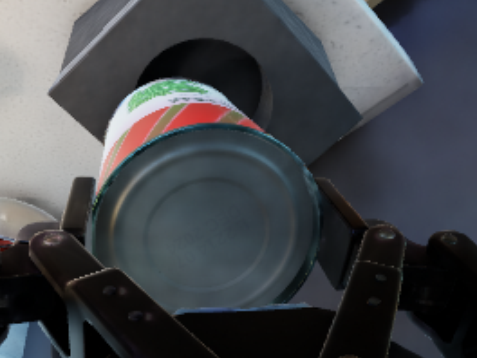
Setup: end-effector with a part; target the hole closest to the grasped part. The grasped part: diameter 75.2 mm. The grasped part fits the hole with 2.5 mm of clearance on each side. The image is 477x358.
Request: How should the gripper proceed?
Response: Swing the part's rear end 5° left and 10° away from the camera, pivoting on its leading end. Move the part 18 mm right and 10 mm toward the camera. Then guide it straight in.

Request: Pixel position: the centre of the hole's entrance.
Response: (203, 107)

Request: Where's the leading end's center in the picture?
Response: (175, 148)

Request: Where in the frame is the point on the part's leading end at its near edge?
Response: (163, 78)

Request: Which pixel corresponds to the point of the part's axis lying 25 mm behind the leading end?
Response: (180, 162)

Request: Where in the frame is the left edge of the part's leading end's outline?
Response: (104, 159)

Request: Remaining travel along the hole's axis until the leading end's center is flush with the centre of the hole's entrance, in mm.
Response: Hard to tell from this far: probably 3 to 31 mm. A closer look would settle it.

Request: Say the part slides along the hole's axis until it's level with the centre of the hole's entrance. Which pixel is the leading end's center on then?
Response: (173, 128)
